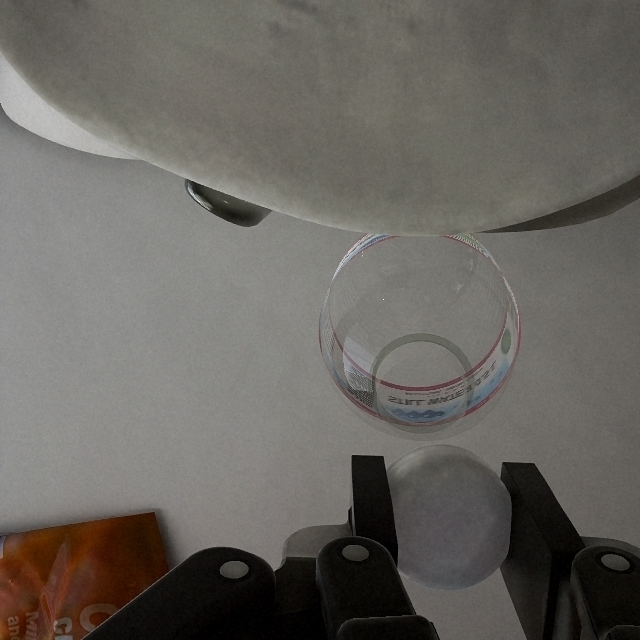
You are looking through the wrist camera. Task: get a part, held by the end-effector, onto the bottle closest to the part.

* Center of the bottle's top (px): (421, 399)
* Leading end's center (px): (439, 509)
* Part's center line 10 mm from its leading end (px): (446, 522)
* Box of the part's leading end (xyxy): [373, 443, 505, 574]
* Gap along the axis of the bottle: 31 mm
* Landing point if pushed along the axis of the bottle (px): (434, 446)
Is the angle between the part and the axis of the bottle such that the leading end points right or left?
Left
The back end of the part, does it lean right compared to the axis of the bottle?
Yes
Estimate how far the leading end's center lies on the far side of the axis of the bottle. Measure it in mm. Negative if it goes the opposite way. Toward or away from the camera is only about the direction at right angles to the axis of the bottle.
13
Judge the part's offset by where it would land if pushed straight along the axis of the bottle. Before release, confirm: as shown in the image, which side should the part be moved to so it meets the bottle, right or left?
Left
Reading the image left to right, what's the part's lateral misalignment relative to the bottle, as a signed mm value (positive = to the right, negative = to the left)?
+2 mm
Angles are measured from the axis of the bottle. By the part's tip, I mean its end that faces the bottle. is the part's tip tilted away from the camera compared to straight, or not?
yes
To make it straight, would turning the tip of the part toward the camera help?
Yes
